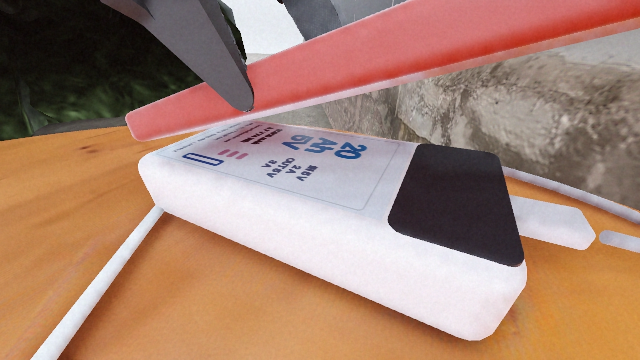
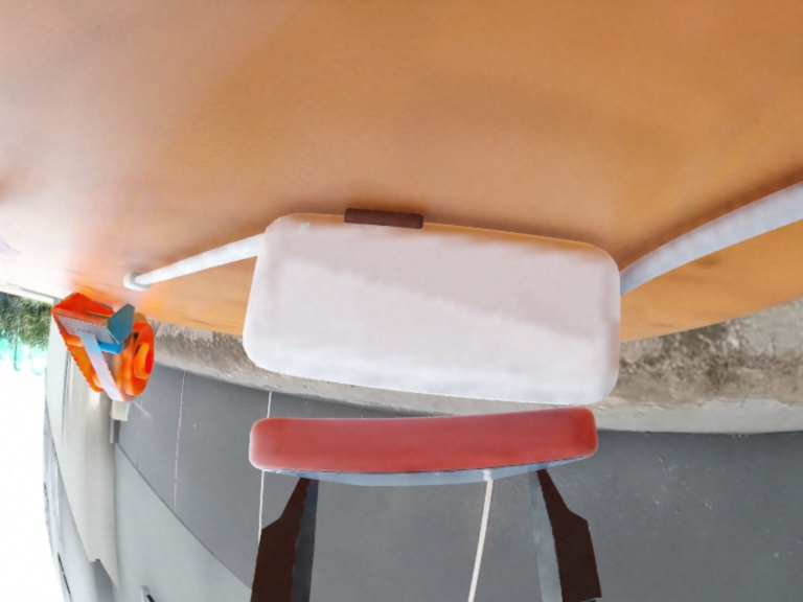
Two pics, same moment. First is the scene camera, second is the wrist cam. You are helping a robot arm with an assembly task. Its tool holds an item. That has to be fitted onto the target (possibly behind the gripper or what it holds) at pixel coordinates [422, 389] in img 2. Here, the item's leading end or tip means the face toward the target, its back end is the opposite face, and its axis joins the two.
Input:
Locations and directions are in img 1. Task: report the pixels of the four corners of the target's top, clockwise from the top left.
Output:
[134, 156], [237, 116], [499, 152], [533, 278]

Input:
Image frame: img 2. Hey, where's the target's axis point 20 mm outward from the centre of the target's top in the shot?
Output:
[415, 446]

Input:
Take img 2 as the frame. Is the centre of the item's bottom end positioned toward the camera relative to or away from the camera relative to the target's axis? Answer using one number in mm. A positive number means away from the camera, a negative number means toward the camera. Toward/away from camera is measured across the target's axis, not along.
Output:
22.0

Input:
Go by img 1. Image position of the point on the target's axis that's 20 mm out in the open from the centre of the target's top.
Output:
[304, 107]

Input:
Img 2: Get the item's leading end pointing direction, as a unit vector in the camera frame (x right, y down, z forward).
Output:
[-0.02, -0.88, 0.47]

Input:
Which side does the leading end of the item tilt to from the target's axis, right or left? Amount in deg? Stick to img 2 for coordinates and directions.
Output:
8° left

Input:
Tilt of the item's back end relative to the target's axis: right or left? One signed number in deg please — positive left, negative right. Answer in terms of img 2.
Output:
-8

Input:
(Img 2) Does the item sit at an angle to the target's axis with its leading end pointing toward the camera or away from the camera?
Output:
Away

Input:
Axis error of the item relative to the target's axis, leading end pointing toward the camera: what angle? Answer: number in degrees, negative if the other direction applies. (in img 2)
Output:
-16

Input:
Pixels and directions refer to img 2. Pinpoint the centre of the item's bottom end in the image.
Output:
[422, 454]

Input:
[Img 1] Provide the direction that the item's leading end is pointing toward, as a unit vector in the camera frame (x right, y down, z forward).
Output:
[0.21, 0.94, 0.29]

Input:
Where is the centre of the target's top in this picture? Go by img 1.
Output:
[307, 154]

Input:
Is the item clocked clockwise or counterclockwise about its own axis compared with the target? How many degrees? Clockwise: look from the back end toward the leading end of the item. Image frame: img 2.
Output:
1° counterclockwise

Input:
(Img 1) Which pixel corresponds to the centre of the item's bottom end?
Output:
[362, 91]

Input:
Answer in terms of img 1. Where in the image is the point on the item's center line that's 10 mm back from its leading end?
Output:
[357, 60]

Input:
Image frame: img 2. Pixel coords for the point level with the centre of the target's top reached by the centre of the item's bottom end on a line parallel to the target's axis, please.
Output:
[430, 389]

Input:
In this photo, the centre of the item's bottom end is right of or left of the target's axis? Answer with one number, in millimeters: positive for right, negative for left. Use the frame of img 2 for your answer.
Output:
2.9

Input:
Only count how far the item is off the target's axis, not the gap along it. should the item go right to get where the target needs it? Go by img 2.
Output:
no

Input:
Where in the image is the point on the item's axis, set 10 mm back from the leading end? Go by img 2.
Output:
[423, 479]

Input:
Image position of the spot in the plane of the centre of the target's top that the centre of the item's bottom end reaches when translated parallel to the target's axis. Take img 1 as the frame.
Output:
[359, 160]

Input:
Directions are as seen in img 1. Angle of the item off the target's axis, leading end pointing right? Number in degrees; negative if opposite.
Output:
11

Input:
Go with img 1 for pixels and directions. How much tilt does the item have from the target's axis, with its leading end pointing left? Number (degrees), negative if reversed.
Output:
-11
